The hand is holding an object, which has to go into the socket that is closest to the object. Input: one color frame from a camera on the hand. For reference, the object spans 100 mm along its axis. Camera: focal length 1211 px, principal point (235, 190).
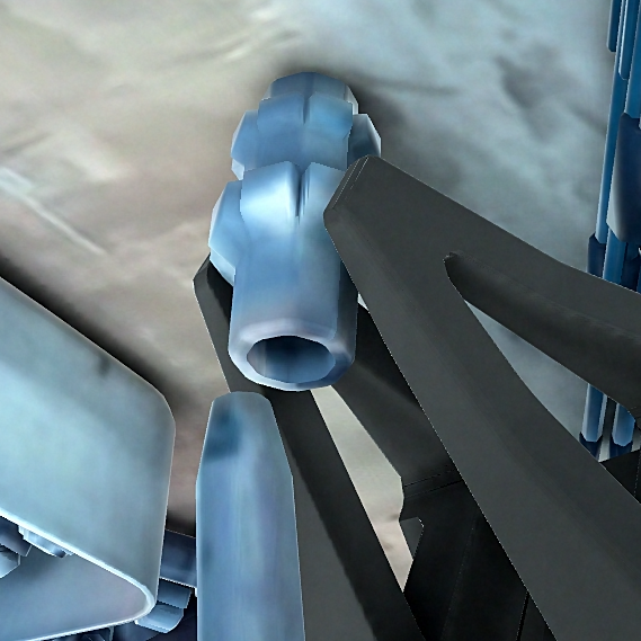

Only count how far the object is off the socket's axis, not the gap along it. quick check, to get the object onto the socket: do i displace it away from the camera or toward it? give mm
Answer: away from the camera, 4 mm
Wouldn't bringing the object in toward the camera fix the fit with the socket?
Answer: No
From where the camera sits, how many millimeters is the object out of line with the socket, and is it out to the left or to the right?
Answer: 5 mm, to the left
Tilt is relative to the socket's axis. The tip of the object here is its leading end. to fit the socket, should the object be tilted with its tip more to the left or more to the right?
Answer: right
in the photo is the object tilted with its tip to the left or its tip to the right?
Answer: left
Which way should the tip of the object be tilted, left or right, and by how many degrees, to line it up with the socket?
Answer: Right, 7.0 degrees
